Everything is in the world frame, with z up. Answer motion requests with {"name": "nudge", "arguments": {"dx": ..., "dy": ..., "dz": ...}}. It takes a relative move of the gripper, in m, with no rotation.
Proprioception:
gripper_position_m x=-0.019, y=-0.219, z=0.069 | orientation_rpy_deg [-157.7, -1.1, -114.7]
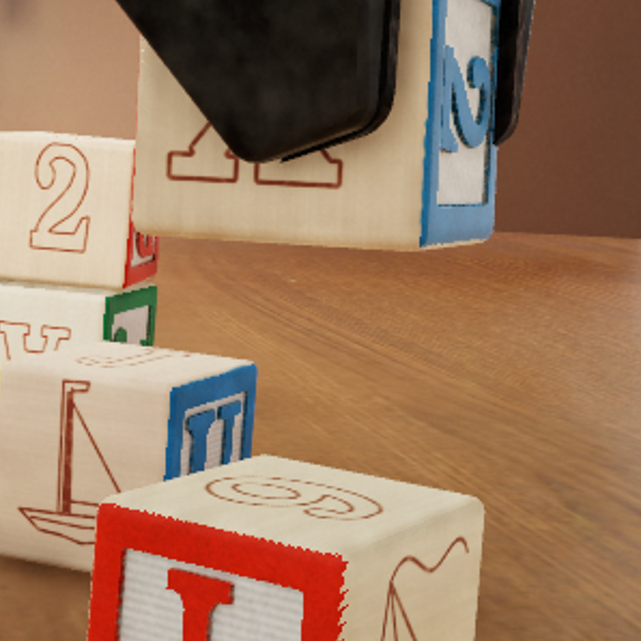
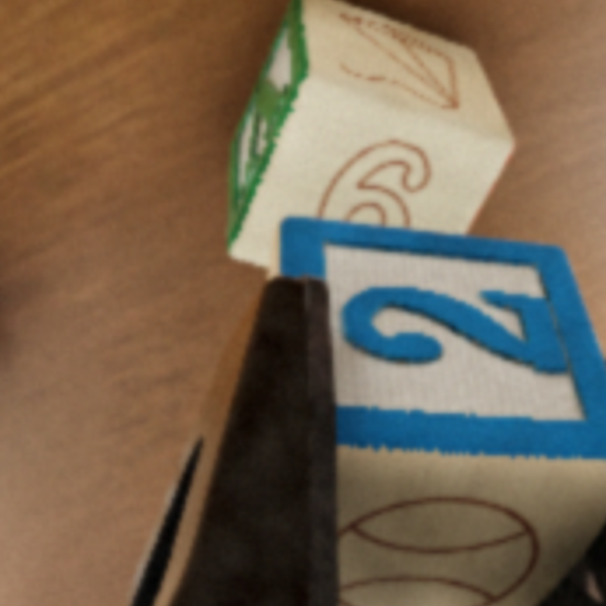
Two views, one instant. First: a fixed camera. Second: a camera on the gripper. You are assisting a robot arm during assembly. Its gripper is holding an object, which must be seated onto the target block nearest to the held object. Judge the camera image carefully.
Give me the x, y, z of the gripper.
x=-0.019, y=-0.219, z=0.069
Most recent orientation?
[-157.7, -1.1, -114.7]
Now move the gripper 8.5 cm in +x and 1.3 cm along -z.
{"name": "nudge", "arguments": {"dx": 0.085, "dy": 0.000, "dz": -0.013}}
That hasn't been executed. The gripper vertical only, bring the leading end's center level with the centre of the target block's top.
{"name": "nudge", "arguments": {"dx": 0.000, "dy": 0.000, "dz": -0.027}}
